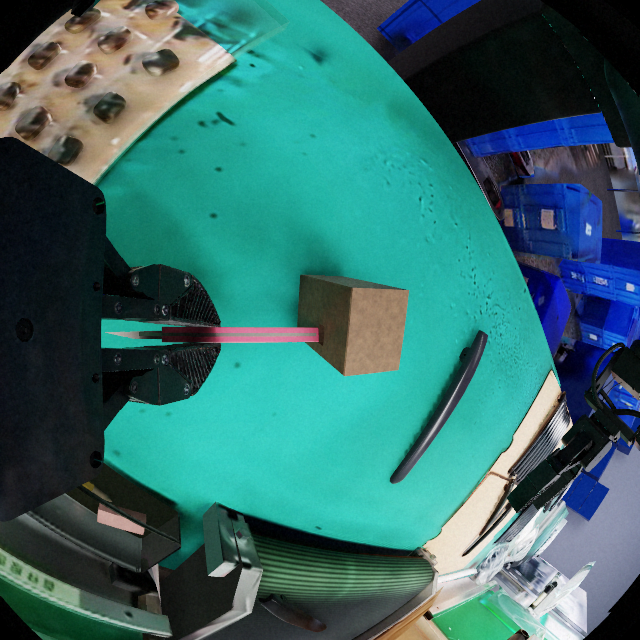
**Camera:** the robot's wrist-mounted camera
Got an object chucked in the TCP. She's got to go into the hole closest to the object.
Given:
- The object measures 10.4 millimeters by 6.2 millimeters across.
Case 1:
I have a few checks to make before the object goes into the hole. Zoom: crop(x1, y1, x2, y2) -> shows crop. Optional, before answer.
crop(250, 280, 350, 380)
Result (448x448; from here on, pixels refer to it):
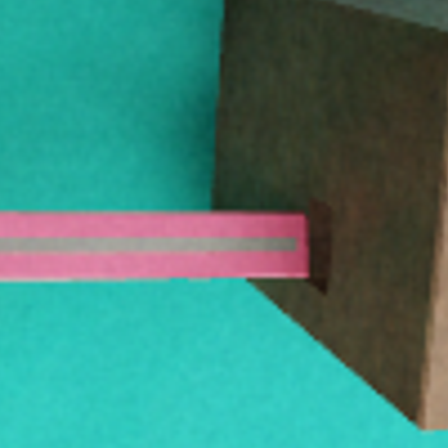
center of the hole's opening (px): (319, 245)
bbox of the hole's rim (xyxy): [304, 194, 334, 297]
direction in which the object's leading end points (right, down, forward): [0.93, 0.01, 0.37]
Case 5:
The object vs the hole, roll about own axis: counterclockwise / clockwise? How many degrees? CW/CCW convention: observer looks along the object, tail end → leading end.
Can't tell exactly from this view: somewhere between 8° counterclockwise and 41° counterclockwise. I'd look again from closer, or from another side.
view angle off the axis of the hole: 68°
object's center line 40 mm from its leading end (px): (61, 246)
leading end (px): (301, 244)
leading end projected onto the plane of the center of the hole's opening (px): (306, 244)
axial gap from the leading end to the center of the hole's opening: 0.9 mm
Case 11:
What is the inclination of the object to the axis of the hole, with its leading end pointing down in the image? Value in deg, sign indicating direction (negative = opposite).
+1
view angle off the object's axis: 69°
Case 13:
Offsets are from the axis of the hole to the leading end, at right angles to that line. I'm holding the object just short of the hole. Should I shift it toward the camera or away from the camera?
I should shift it toward the camera.
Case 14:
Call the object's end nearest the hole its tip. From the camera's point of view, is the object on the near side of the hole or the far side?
The far side.
